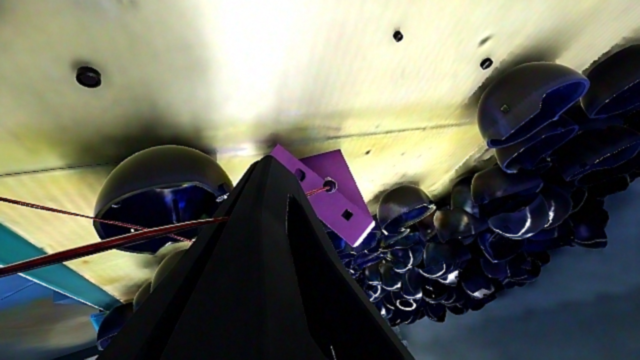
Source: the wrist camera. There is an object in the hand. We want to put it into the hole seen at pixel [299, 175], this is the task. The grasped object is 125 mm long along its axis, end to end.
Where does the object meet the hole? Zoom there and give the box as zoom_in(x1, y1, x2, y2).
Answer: zoom_in(260, 120, 400, 260)
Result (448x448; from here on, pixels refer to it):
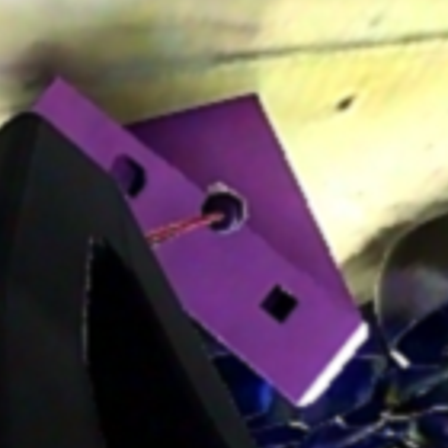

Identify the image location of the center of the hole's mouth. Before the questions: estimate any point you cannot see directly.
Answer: (124, 177)

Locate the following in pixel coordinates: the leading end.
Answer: (227, 208)

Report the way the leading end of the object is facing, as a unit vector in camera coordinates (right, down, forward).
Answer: [0.28, -0.05, 0.96]

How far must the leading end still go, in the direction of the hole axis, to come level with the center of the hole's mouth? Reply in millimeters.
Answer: 15 mm

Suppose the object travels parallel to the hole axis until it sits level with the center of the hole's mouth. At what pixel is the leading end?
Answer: (242, 224)

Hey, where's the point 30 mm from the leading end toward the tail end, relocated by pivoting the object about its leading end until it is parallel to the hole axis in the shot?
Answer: (187, 163)

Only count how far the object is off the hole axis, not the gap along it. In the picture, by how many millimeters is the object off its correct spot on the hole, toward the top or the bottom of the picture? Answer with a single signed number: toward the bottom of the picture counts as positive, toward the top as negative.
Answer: +9 mm

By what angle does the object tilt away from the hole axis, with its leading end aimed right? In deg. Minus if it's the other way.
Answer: +5

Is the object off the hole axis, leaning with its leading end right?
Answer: yes

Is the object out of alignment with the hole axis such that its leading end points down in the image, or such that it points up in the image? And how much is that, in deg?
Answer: up, 14 degrees

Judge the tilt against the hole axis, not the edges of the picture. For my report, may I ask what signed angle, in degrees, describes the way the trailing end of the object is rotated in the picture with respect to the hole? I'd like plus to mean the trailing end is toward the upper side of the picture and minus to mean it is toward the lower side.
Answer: -14°

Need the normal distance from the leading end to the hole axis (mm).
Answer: 22 mm
